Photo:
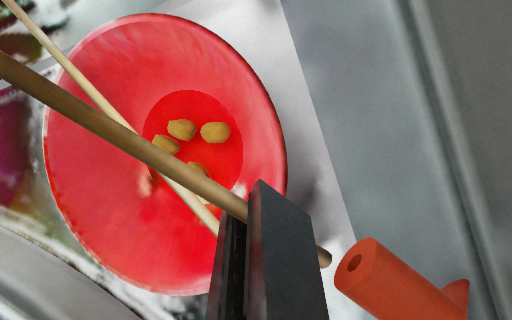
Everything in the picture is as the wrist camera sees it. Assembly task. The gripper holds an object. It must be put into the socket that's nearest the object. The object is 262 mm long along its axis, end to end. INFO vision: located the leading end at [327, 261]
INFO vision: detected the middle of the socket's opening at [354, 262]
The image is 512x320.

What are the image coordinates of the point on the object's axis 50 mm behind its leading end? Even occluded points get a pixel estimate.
[218, 196]
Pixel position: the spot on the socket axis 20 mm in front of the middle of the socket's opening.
[310, 229]
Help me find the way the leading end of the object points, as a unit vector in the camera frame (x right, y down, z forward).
[0.74, 0.50, 0.46]
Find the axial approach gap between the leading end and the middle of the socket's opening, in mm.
6.8 mm
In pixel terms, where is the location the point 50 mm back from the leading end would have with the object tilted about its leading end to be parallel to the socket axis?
[215, 177]
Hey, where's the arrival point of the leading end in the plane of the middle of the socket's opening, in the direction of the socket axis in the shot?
[341, 272]
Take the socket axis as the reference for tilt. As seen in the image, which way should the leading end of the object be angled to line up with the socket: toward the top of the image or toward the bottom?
bottom
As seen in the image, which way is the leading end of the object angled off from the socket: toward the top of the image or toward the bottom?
top
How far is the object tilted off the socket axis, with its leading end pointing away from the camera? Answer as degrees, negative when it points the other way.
17
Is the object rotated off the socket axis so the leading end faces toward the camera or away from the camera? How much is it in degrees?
away, 17°
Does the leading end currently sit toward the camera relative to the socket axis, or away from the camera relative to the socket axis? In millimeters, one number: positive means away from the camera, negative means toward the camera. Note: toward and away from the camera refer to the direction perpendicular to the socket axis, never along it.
3.6
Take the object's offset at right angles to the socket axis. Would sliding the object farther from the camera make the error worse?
Yes
